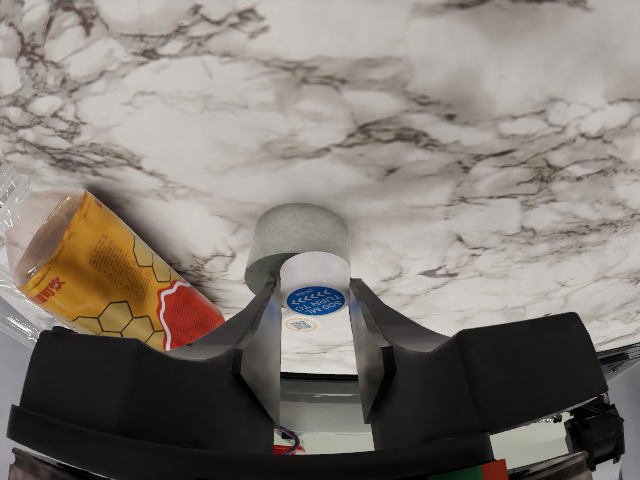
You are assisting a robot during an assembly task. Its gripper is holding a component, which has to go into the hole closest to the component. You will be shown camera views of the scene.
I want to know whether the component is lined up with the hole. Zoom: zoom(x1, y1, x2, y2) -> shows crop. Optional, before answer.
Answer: zoom(220, 180, 430, 390)
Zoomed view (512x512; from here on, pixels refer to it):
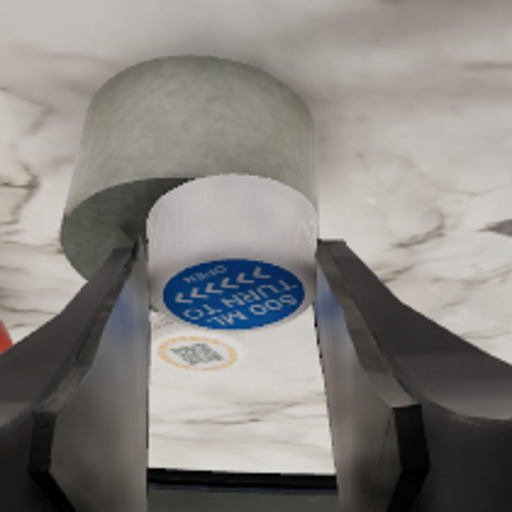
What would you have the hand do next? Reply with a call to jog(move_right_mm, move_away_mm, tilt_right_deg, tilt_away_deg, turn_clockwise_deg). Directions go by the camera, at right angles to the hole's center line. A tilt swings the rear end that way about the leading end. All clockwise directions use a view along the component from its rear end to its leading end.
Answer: jog(-7.9, 15.2, -4, 1, 0)
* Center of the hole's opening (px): x=188, y=256
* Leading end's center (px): x=232, y=226
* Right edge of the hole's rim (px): x=268, y=263
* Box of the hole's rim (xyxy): [108, 209, 268, 296]
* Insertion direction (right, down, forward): [0.04, -0.76, 0.65]
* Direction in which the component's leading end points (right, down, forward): [-0.03, -0.76, 0.65]
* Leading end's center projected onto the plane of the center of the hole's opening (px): x=232, y=216
